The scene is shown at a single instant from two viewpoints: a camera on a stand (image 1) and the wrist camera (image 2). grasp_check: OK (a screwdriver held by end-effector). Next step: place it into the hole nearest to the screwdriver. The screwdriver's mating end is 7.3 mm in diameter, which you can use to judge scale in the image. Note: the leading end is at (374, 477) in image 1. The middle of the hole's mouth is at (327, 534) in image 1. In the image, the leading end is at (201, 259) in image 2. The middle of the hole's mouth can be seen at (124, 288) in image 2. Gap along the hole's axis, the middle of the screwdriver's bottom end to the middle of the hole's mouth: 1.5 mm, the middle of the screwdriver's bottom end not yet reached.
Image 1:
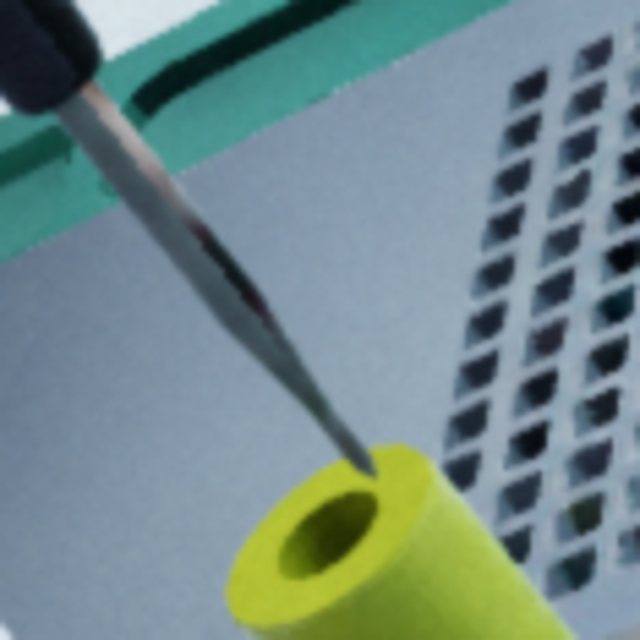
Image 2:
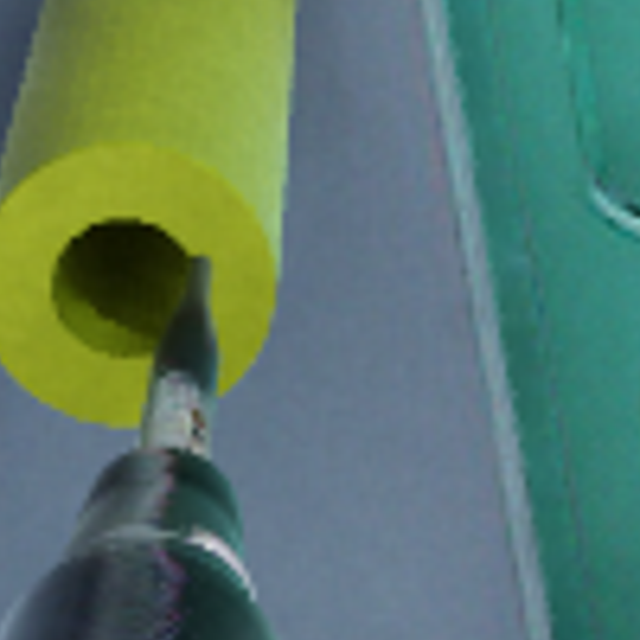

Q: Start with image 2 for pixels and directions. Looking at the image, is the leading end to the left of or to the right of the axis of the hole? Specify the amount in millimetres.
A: right, 3.8 mm
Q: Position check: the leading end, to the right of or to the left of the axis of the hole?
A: right
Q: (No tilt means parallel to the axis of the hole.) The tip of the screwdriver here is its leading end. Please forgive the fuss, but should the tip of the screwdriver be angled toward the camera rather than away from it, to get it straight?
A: Yes
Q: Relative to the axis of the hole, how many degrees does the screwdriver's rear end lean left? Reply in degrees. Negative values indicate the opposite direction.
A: 1
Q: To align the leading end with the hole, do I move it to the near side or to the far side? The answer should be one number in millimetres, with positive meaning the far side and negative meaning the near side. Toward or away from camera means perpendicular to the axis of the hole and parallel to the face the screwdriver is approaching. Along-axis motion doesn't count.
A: 2.9
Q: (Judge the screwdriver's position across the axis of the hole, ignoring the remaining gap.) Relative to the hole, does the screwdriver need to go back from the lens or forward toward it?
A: Back from the lens, 2.9 mm.
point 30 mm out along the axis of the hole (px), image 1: (53, 206)
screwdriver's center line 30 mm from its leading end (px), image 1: (104, 135)
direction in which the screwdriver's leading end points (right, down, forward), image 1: [0.57, 0.69, 0.44]
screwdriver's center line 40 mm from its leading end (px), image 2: (156, 561)
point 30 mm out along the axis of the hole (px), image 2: (85, 526)
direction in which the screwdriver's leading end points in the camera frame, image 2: [0.05, -0.22, 0.97]
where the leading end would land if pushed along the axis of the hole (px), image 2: (202, 249)
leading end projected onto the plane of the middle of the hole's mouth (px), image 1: (387, 493)
